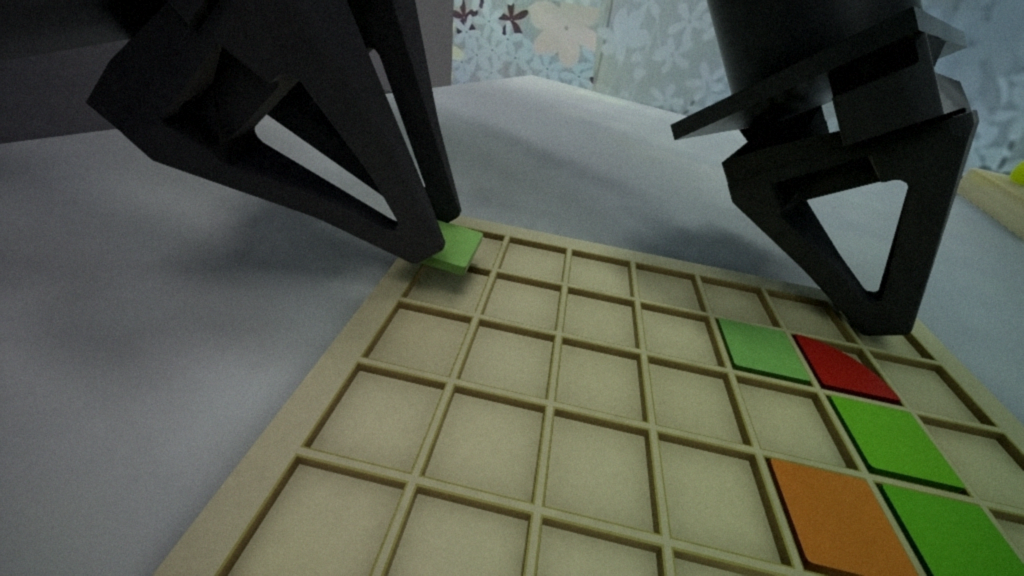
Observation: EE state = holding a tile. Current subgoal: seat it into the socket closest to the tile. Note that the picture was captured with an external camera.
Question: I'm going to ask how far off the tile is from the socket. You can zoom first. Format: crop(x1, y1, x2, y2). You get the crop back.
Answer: crop(400, 180, 570, 350)
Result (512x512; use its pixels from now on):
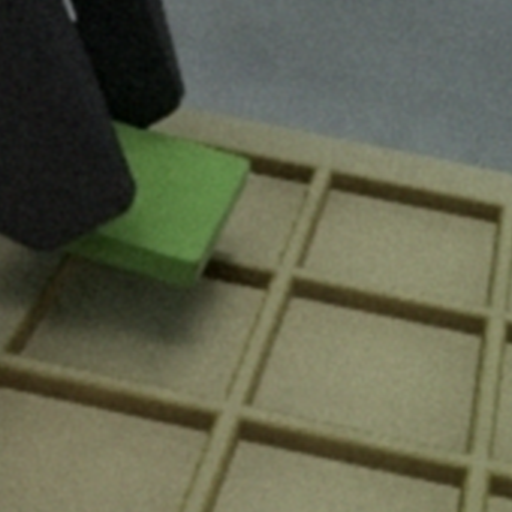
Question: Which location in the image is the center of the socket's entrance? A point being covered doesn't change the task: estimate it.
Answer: [149, 308]
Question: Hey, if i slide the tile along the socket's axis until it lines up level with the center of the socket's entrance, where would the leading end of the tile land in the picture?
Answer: [121, 278]
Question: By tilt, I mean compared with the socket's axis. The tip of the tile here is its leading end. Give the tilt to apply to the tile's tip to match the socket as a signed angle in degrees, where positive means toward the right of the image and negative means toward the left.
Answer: +6°
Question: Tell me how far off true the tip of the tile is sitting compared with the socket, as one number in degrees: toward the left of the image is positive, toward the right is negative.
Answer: 6°
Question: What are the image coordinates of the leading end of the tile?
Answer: [124, 204]
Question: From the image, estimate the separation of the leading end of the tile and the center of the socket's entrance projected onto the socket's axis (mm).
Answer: 11
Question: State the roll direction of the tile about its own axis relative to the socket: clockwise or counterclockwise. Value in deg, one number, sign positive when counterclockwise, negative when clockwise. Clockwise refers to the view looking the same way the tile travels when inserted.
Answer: -1
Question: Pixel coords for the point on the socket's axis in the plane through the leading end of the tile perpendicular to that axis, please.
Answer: [152, 234]
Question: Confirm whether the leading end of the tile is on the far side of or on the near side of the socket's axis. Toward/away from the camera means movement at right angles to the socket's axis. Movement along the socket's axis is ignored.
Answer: Far side
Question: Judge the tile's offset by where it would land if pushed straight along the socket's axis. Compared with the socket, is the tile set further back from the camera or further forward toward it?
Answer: Further back
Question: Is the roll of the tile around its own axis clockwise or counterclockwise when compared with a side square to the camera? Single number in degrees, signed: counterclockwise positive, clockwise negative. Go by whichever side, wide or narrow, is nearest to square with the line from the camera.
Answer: -14
